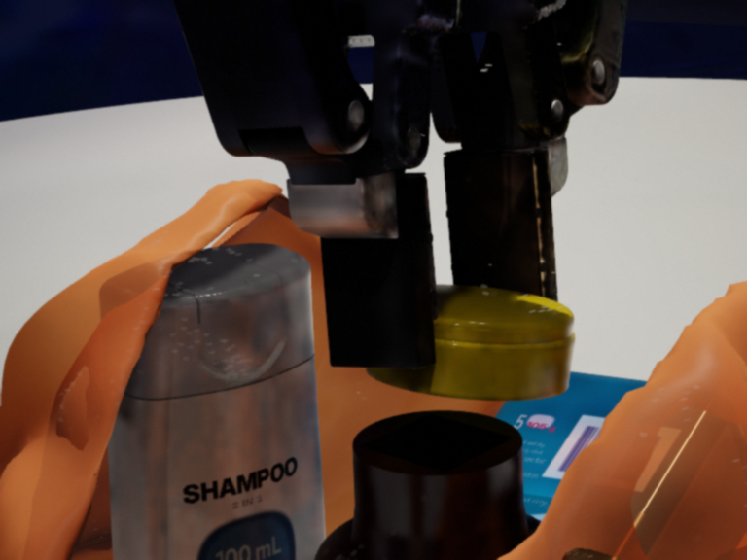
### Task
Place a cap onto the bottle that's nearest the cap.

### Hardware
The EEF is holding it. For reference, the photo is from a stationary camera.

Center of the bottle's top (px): (437, 442)
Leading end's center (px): (467, 377)
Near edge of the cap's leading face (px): (470, 399)
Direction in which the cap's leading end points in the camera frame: [-0.08, 0.98, 0.18]
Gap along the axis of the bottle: 7 mm
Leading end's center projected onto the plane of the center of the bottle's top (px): (467, 410)
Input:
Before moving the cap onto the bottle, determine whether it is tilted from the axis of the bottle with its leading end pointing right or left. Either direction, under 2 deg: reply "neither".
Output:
Left
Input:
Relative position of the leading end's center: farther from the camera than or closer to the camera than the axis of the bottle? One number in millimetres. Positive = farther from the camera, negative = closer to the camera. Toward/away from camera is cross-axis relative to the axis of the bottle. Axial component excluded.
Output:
+16
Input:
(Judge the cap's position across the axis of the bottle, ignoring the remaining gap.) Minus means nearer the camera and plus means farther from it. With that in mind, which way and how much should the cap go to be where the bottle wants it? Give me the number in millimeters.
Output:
-16 mm
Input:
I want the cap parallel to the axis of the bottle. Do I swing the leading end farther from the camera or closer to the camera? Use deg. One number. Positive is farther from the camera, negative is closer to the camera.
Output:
+9
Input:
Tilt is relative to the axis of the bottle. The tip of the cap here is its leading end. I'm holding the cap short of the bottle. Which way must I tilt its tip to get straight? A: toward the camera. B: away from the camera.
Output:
B
